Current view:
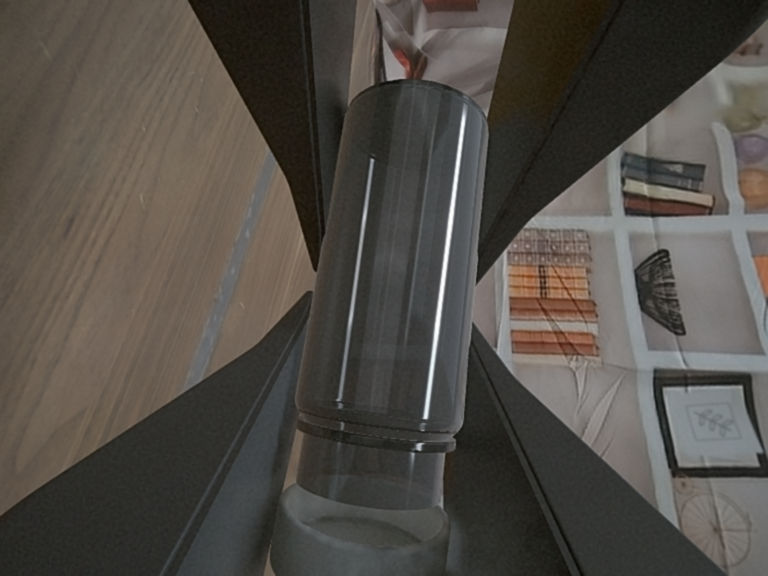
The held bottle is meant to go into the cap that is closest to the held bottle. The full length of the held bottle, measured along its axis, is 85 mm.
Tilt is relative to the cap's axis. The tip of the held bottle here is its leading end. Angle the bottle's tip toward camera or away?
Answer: away

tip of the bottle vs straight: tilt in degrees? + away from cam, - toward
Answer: -6.6°
